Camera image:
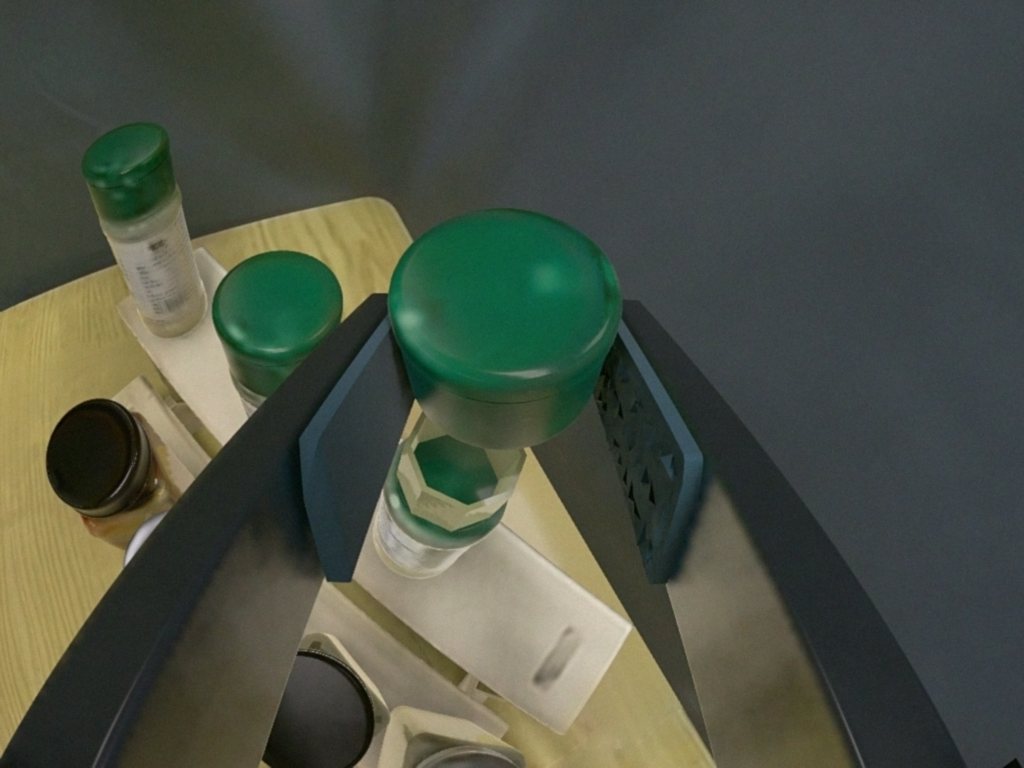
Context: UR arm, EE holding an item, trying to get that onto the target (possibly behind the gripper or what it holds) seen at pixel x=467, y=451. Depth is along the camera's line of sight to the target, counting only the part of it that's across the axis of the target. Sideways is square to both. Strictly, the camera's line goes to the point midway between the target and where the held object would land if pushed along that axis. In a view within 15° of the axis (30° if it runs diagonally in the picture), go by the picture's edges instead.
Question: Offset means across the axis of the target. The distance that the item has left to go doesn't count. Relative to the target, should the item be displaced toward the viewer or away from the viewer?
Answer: Toward the viewer

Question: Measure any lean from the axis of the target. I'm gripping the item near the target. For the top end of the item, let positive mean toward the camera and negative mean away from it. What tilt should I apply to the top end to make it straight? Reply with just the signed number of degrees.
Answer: -7.1

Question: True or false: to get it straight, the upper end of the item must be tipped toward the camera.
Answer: False

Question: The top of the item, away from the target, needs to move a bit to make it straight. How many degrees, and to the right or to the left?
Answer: 13.2° to the right

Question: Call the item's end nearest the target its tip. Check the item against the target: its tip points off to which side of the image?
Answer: Right

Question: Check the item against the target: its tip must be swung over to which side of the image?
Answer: Left
